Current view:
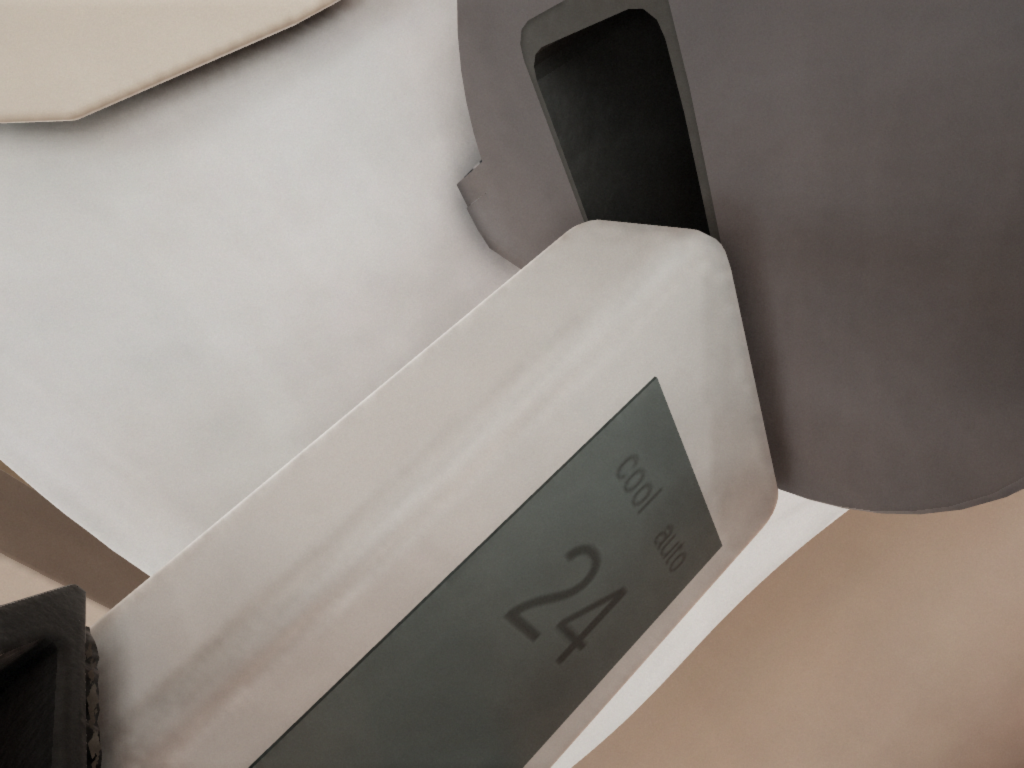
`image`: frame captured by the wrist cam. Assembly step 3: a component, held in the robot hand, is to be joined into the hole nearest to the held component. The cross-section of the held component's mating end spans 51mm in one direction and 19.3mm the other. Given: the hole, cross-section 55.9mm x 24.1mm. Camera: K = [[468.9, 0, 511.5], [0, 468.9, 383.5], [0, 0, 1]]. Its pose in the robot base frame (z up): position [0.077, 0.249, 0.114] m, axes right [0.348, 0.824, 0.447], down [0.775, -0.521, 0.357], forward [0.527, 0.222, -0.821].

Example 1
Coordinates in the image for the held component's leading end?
(704, 370)
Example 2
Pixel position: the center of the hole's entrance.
(648, 254)
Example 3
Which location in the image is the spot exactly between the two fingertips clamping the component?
(295, 715)
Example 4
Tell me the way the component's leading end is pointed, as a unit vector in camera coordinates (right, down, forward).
[0.73, -0.65, 0.19]
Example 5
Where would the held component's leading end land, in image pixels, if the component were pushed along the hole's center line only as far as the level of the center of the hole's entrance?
(728, 349)
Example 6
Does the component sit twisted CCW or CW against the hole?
It sits twisted 2° CW.
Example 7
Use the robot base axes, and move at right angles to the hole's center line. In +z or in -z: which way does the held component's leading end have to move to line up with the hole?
-z
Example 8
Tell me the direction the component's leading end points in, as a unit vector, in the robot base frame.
[-0.15, 0.99, -0.06]
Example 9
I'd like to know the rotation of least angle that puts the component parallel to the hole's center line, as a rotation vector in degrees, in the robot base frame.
[4, 0, -3]
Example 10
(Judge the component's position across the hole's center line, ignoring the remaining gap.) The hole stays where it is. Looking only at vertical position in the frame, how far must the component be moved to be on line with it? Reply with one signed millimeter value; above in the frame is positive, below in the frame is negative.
+17 mm
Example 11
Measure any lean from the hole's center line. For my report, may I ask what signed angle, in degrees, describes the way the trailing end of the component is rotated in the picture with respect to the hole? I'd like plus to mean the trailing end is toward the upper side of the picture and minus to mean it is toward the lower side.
-4°
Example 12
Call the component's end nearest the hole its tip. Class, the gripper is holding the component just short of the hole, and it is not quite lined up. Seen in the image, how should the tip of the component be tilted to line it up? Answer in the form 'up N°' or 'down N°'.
down 4°
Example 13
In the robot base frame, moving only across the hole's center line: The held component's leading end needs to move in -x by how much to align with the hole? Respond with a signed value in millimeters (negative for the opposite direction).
+13
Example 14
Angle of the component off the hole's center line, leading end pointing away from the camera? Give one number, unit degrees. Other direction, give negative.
+1
